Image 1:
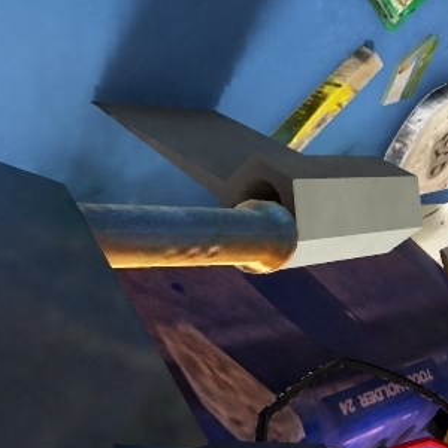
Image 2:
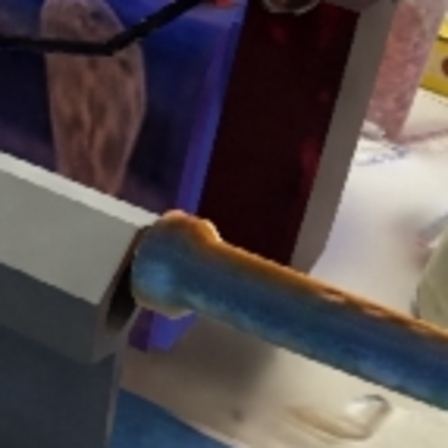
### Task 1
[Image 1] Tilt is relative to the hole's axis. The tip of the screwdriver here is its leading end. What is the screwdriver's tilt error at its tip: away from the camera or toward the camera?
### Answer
The tip is off by 14° away from the camera.
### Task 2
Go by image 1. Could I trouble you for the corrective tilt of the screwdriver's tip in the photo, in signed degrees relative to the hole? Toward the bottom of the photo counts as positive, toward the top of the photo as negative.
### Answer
-3°
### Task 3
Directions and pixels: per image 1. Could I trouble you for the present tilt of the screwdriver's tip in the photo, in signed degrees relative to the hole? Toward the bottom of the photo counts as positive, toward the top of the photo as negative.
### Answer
+3°
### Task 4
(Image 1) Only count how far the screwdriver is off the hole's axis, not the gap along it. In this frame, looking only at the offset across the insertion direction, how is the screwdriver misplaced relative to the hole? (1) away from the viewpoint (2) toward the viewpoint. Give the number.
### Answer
2
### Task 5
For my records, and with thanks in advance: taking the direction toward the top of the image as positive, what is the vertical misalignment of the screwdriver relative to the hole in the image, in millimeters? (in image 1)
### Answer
-5.3 mm
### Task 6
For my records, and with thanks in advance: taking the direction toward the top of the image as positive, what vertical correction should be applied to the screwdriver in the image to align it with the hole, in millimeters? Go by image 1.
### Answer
+5.3 mm
